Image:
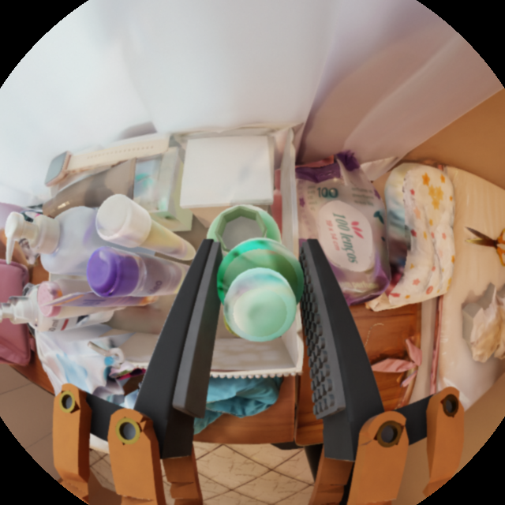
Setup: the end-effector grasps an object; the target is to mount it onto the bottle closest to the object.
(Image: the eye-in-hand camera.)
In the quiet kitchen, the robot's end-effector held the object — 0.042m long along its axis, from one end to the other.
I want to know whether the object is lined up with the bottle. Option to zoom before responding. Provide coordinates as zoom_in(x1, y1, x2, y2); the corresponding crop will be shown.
zoom_in(130, 110, 380, 360)
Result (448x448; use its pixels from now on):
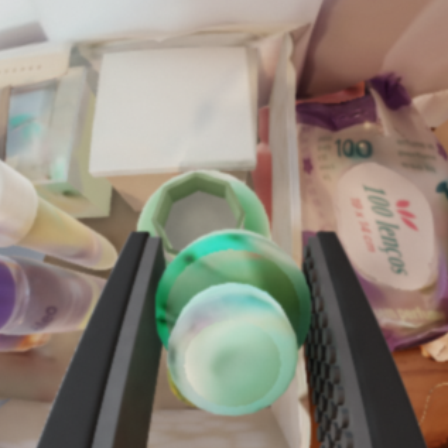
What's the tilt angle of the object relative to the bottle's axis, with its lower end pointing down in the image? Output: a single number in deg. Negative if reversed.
-15
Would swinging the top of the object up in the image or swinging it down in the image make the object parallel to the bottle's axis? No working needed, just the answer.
Up
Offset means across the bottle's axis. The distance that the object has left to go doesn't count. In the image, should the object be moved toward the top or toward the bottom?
Top
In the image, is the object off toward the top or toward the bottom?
Bottom
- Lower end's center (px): (233, 295)
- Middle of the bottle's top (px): (198, 216)
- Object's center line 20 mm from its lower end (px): (232, 319)
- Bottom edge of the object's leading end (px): (233, 358)
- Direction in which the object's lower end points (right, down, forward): [0.04, -0.13, 0.99]
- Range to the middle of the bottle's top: 11.1 cm
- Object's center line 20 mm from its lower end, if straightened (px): (235, 292)
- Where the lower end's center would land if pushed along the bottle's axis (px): (231, 297)
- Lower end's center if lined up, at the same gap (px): (194, 202)
